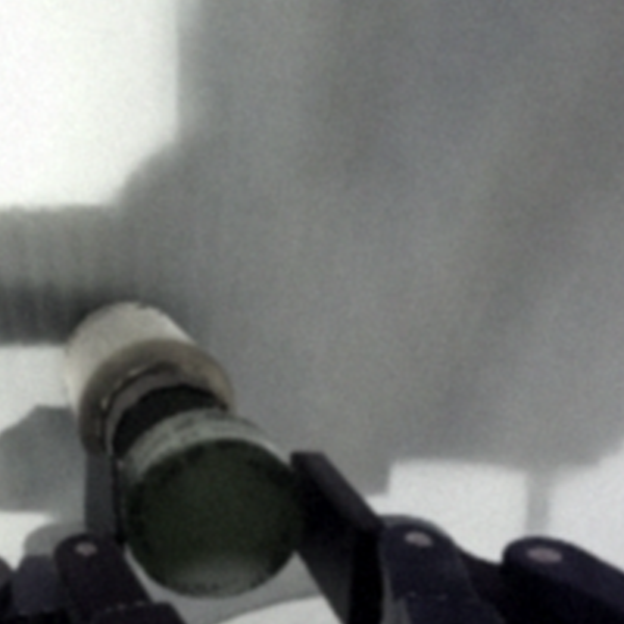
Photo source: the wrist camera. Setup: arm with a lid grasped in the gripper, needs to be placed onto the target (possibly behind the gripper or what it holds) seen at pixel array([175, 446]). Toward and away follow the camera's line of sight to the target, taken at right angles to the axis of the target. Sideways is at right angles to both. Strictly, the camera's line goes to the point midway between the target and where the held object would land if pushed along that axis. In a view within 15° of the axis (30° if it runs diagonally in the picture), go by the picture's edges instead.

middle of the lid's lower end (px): [202, 489]
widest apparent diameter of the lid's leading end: 172 px
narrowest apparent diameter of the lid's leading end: 152 px
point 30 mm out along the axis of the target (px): [205, 496]
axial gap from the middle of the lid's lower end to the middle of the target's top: 22 mm
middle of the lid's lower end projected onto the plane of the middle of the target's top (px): [180, 452]
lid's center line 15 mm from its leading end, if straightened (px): [221, 519]
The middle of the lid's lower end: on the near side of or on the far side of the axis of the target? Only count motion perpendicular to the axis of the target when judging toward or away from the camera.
far side
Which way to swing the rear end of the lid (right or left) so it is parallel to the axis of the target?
right
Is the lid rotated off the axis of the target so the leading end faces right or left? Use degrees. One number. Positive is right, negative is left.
5
